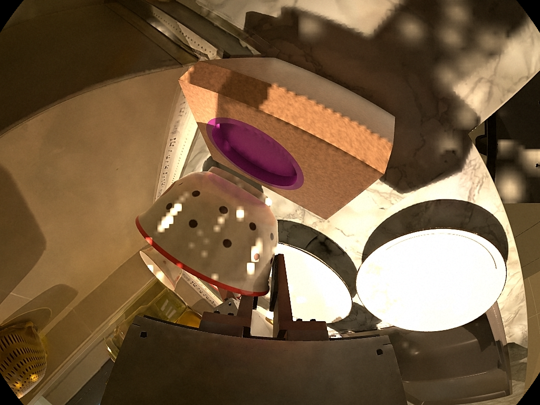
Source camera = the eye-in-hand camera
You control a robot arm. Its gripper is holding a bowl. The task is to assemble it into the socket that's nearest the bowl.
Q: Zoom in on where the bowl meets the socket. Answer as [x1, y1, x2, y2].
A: [140, 50, 350, 260]
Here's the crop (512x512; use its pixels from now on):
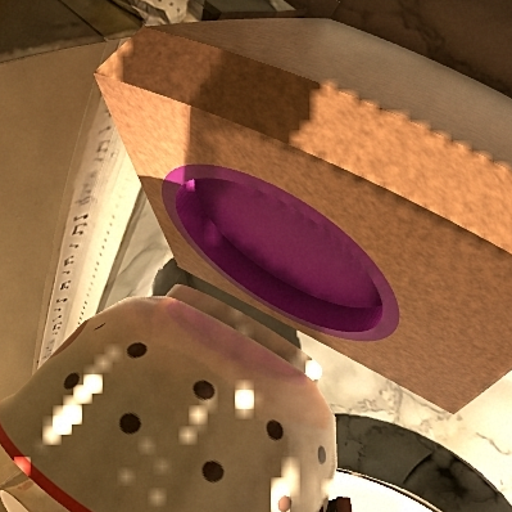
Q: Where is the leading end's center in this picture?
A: (247,329)
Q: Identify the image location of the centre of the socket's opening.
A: (274,262)
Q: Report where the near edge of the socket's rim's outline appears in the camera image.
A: (304,214)
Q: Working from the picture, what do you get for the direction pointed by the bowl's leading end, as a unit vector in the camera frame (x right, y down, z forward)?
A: [0.49, -0.87, 0.11]
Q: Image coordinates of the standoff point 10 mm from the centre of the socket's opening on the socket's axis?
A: (257,287)
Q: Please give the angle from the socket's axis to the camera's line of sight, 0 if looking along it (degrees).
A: 68.0°
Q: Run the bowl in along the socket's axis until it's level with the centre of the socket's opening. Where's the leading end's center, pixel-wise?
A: (281,276)
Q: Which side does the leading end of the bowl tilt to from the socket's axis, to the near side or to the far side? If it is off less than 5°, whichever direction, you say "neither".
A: Near side
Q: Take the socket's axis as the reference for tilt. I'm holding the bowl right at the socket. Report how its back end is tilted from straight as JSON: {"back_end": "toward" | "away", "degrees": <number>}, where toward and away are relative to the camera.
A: {"back_end": "away", "degrees": 7.8}
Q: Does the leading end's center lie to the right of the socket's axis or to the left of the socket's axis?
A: Right
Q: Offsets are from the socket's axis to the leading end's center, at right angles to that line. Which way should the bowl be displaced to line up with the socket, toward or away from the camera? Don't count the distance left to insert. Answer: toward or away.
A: toward
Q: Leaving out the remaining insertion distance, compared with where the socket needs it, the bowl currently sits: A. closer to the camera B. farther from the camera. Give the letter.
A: B
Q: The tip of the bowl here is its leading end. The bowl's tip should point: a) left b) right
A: b
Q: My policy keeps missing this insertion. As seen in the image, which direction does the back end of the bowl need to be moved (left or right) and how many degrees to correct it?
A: Left, 2.3 degrees
